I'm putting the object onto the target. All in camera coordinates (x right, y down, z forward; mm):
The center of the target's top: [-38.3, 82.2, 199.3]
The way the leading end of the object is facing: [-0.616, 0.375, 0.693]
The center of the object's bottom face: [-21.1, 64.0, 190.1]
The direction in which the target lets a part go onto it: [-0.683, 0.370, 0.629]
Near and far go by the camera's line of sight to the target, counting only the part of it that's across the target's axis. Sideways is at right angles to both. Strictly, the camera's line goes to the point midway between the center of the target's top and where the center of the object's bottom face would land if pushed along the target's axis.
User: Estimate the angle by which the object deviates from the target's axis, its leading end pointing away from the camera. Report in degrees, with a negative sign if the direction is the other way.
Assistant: +5
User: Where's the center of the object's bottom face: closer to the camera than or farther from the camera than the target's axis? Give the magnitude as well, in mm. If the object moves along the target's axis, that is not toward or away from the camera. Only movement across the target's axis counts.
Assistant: 4.0 mm farther
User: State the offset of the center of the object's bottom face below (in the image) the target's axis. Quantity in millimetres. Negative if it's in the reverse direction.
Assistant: -10.3
